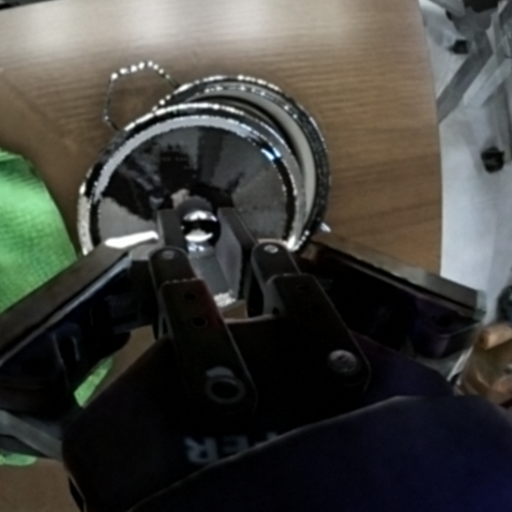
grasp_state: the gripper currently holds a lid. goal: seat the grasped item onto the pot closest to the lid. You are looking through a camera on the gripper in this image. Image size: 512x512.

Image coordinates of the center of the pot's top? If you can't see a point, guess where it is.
(233, 186)
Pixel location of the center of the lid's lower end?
(195, 220)
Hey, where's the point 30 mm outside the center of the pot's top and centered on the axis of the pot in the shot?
(252, 196)
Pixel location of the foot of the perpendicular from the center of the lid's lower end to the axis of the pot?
(240, 190)
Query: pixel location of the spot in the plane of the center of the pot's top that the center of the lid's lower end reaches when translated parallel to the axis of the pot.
(190, 214)
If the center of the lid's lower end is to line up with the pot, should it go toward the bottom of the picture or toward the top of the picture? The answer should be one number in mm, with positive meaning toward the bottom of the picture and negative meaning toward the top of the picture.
-12.5
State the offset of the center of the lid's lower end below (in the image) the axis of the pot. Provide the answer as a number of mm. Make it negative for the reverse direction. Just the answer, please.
12.5
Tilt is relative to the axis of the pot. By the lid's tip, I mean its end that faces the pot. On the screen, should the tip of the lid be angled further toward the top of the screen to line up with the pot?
No
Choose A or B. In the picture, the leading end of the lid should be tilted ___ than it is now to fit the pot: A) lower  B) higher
A
